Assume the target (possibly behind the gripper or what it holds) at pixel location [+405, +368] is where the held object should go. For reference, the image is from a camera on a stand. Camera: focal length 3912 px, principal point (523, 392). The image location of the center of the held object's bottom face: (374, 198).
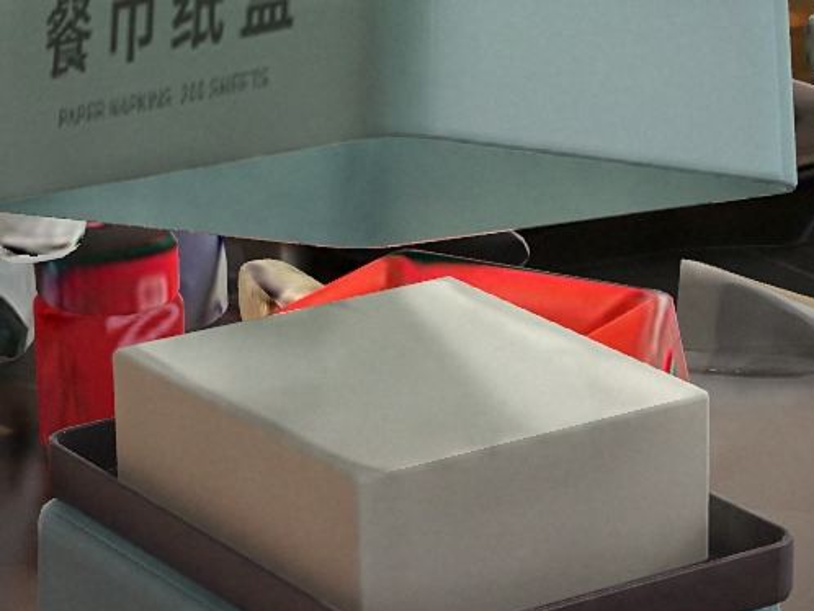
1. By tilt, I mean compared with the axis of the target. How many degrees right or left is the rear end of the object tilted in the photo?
2° right.
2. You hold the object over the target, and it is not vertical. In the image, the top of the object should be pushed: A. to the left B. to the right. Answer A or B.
A
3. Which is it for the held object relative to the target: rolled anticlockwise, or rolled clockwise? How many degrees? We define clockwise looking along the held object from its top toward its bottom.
Anticlockwise, 4°
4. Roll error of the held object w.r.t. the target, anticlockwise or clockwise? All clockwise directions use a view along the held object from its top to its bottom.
Anticlockwise
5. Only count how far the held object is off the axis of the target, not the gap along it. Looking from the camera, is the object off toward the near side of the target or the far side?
Near side
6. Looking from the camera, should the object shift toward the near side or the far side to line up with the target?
Far side
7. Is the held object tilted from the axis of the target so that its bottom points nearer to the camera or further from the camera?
Nearer
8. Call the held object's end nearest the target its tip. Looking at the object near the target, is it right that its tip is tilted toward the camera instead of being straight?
Yes
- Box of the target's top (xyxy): [108, 273, 713, 478]
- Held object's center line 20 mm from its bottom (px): (376, 107)
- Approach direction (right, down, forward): [0.01, 0.94, 0.34]
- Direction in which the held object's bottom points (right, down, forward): [-0.02, 1.00, -0.08]
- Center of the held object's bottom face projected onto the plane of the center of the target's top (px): (378, 374)
